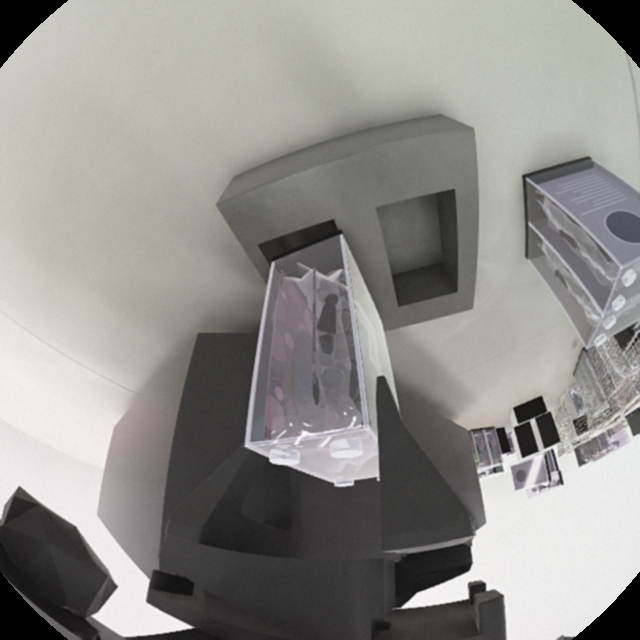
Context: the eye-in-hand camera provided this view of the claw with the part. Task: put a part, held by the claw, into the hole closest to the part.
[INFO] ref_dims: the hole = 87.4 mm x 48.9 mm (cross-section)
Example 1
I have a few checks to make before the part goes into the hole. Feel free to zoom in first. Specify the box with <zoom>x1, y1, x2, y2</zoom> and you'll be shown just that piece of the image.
<zoom>200, 200, 560, 560</zoom>
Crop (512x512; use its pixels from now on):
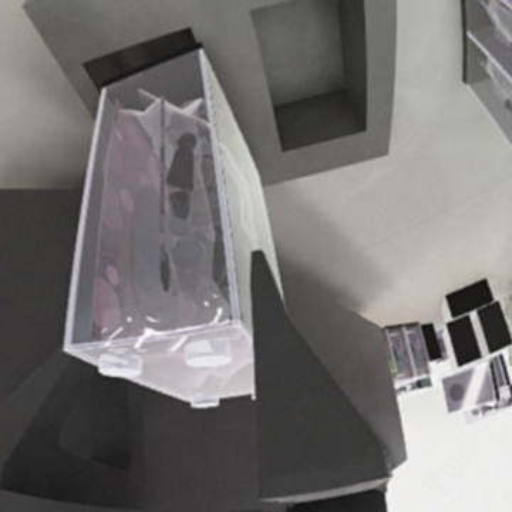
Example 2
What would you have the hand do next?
Roll the part 5 deg clockwise, as seen from its tail end. Move the part 9 mm left and 5 mm closer to the camera. Then push it straight in.
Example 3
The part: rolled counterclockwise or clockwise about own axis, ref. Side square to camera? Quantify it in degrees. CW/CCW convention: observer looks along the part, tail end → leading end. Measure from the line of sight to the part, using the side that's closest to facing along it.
19 deg counterclockwise
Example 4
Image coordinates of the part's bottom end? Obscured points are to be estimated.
(189, 129)
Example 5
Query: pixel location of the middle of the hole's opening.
(169, 118)
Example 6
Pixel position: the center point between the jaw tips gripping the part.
(188, 279)
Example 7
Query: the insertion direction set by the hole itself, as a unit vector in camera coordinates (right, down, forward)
[-0.03, -0.76, 0.65]
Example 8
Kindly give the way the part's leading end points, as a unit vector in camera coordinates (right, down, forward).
[-0.02, -0.73, 0.68]
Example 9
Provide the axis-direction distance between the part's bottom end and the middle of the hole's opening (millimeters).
3
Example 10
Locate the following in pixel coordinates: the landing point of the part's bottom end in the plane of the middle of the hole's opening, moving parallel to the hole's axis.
(188, 125)
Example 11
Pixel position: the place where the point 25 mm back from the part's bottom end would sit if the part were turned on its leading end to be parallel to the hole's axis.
(192, 168)
